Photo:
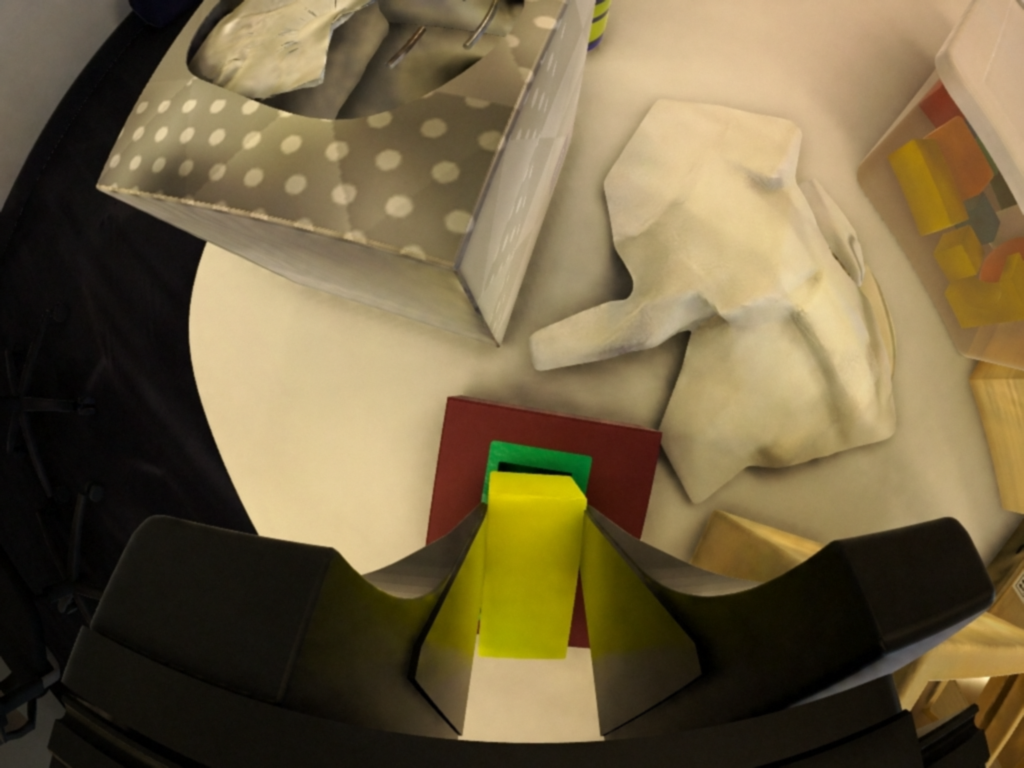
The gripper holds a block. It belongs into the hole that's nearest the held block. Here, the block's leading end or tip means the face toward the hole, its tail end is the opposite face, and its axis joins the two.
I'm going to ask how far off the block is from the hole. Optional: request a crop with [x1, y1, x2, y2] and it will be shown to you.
[390, 420, 680, 710]
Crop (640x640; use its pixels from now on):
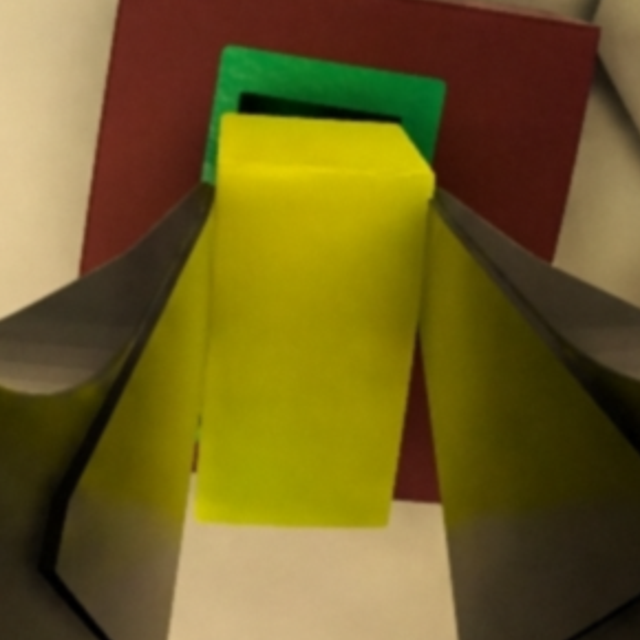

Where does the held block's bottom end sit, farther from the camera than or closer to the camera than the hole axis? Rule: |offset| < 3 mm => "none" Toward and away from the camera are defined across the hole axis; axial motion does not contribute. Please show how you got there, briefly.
Leading end at [296, 284], hole at [298, 271]
Gap along the axis ≈ 5.3 mm
Pushed straight in, it lands at [296, 273]
Its miss has a component of 2.5 px farther from the camera
Scale that way ≈ 5.3 px/mm
Offset = 2.5 / 5.3 = 0.5 mm
=> none

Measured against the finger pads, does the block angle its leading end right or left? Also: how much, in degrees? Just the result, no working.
Left, 2 degrees

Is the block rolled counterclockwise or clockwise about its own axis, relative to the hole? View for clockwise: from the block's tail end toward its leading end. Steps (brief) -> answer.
Across its leading end, its midline runs from [209, 278] to [382, 287]
Matched to the hole, that would run from [210, 271] to [381, 294]
So it's rolled about 5° counterclockwise
=> Counterclockwise

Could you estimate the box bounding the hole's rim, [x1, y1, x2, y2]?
[185, 90, 417, 430]

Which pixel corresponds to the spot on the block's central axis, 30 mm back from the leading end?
[309, 362]

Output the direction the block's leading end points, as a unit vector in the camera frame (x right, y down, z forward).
[-0.03, -0.02, 1.00]

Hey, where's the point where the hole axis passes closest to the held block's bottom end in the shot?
[298, 281]

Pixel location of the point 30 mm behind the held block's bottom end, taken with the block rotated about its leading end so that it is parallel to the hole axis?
[298, 356]

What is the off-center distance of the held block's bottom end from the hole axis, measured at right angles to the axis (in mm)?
0.5 mm
